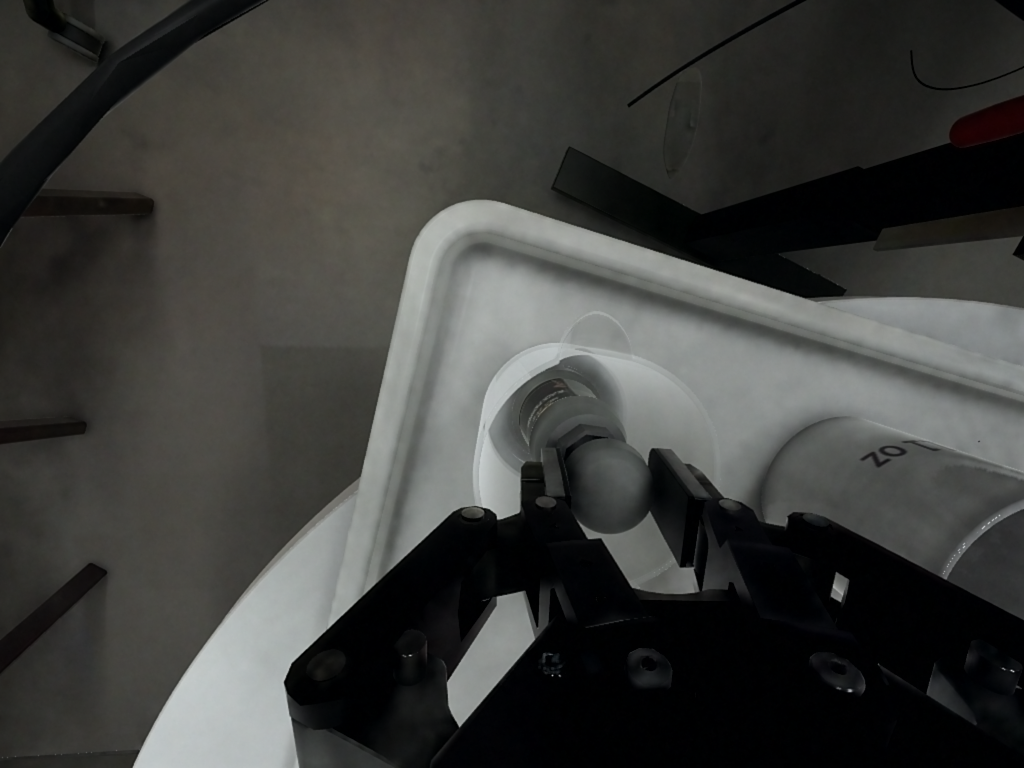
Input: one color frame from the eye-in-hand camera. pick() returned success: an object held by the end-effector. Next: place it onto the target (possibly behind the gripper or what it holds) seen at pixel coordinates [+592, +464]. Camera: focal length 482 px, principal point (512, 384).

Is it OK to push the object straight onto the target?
No. Swing the object's rear end 5.2 degrees to the right and 7.1 degrees toward the bottom of the picture, pivoting on its leading end. Move the object 3.3 mm to the left and 5.1 mm toward the top of the picture. Then slide it straight on.

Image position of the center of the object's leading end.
(604, 483)

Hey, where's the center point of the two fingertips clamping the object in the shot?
(602, 475)

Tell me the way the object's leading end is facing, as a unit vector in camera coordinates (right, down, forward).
[0.00, -0.07, 1.00]

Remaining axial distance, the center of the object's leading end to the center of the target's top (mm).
5.1 mm

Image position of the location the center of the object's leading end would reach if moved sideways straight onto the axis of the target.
(595, 469)

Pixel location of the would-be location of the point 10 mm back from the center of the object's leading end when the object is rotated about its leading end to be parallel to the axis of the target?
(613, 495)
